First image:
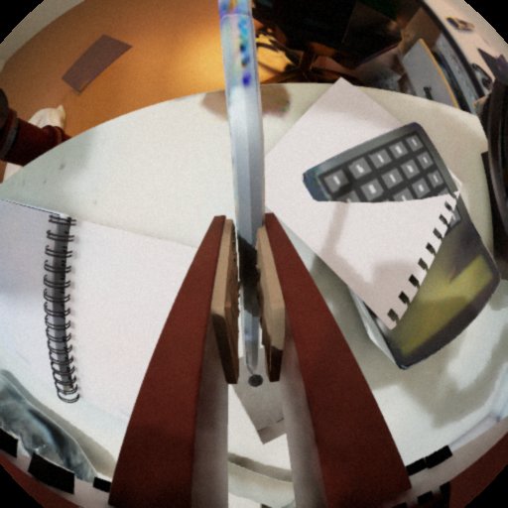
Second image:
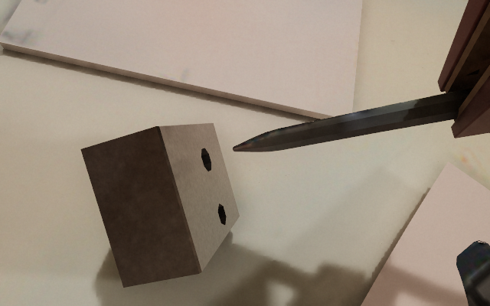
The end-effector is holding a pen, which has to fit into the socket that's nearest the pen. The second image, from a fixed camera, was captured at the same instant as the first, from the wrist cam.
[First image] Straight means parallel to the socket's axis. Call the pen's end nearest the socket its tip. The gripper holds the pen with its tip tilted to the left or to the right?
The tip is tilted to the left.
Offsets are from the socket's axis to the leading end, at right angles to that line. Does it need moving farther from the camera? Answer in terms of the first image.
Yes.
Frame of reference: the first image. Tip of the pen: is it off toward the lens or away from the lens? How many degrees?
Away from the lens, 10°
